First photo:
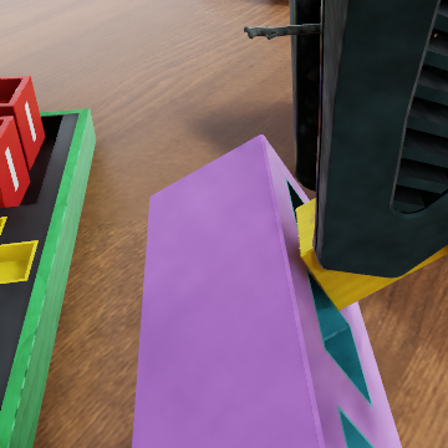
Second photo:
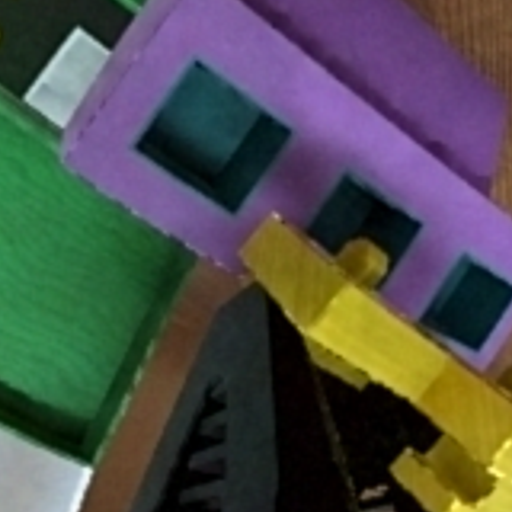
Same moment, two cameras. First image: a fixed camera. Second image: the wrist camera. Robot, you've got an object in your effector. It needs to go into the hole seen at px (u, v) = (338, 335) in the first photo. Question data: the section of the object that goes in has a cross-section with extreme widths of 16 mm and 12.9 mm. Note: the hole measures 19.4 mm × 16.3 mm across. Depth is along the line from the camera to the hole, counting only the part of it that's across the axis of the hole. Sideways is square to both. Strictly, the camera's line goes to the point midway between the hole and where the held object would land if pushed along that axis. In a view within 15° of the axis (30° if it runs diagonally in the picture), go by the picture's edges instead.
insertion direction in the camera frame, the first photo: [-0.87, 0.49, 0.02]
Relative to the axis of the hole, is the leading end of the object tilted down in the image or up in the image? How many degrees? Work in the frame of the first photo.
up, 1 deg
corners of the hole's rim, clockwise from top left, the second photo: (347, 171), (423, 224), (373, 298), (292, 251)
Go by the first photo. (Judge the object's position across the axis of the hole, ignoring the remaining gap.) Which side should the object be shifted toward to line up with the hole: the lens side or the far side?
the far side
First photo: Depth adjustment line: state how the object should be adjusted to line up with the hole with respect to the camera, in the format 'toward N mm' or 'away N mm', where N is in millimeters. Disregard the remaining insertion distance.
away 1.7 mm
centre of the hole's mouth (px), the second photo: (361, 237)
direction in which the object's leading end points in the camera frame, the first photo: [-0.88, 0.47, 0.04]
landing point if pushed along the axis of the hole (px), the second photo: (292, 272)
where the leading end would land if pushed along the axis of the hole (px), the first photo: (300, 267)
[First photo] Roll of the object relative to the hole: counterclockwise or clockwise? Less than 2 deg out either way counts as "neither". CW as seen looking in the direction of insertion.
clockwise
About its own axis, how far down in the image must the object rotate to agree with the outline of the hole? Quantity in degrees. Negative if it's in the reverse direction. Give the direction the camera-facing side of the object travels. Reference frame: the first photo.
+7
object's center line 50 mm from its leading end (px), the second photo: (489, 458)
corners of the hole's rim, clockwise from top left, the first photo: (307, 270), (349, 325), (371, 405), (325, 348)
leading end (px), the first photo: (315, 258)
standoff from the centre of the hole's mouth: 3.0 mm
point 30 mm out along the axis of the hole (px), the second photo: (459, 307)
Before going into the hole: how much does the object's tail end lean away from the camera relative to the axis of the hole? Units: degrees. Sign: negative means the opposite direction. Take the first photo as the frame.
-1
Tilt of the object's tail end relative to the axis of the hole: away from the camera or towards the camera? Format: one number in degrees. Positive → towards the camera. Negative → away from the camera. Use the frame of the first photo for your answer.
+1
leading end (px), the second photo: (298, 279)
